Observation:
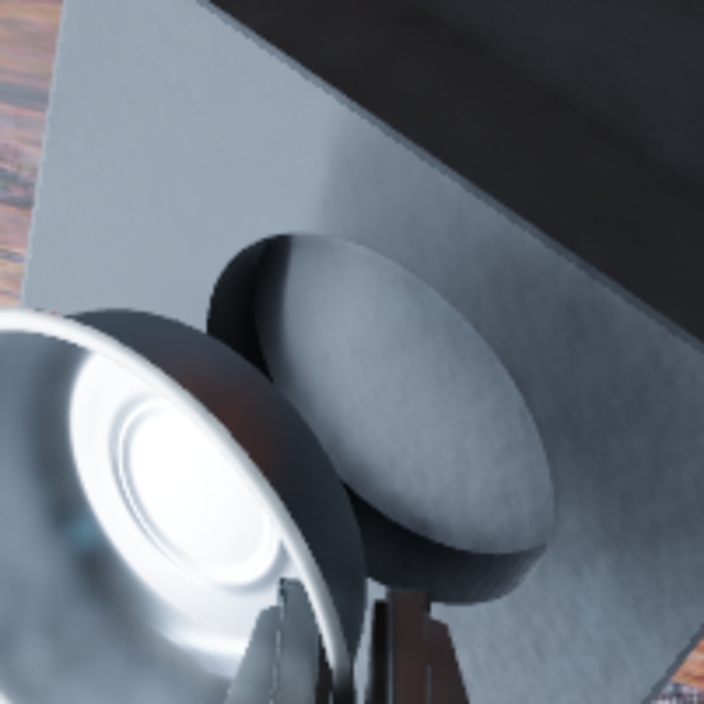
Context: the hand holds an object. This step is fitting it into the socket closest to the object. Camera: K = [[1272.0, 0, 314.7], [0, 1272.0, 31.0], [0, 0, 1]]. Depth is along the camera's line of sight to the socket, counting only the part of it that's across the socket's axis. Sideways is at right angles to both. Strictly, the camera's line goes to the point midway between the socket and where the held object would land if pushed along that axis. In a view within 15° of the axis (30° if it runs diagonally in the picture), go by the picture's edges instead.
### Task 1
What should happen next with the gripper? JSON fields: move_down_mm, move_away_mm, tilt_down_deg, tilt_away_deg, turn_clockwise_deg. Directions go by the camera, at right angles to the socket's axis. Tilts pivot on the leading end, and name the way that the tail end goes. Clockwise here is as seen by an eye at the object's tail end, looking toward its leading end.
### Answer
{"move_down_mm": 9.2, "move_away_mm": 8.2, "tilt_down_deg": -1, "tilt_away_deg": 7, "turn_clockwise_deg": 0}
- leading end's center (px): [199, 490]
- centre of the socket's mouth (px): [363, 422]
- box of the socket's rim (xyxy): [206, 233, 552, 604]
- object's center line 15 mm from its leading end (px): [128, 555]
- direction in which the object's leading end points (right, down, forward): [0.54, -0.28, 0.79]
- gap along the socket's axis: 35.4 mm
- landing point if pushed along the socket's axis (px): [348, 356]
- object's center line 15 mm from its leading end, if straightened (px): [122, 559]
